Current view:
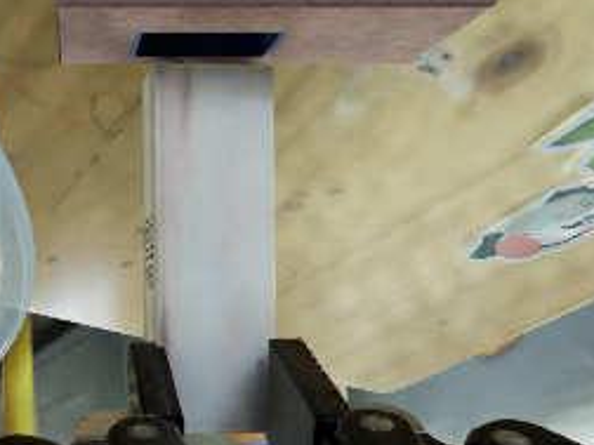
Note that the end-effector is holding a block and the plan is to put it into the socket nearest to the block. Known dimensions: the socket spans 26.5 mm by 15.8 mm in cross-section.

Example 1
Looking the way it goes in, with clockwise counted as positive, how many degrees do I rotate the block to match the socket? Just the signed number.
-7
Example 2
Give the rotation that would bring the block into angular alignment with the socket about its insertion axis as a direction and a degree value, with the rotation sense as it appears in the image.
anticlockwise 7 deg
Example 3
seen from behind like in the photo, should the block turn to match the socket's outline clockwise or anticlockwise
anticlockwise
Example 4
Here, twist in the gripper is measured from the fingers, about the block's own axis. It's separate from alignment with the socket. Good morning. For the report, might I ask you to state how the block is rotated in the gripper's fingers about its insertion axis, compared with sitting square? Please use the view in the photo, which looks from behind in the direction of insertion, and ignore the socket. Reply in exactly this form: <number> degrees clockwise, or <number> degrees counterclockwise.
7 degrees clockwise
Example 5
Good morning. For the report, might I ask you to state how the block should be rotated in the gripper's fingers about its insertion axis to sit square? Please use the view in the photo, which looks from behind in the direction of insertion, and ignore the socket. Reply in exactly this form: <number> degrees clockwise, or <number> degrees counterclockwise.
7 degrees counterclockwise
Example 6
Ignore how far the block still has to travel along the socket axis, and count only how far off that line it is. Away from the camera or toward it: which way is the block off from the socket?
away
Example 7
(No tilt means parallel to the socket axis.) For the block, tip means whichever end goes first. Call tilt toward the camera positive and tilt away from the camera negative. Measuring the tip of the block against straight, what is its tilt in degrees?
-5°
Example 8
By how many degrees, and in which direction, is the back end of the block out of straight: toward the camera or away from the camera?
5°, toward the camera
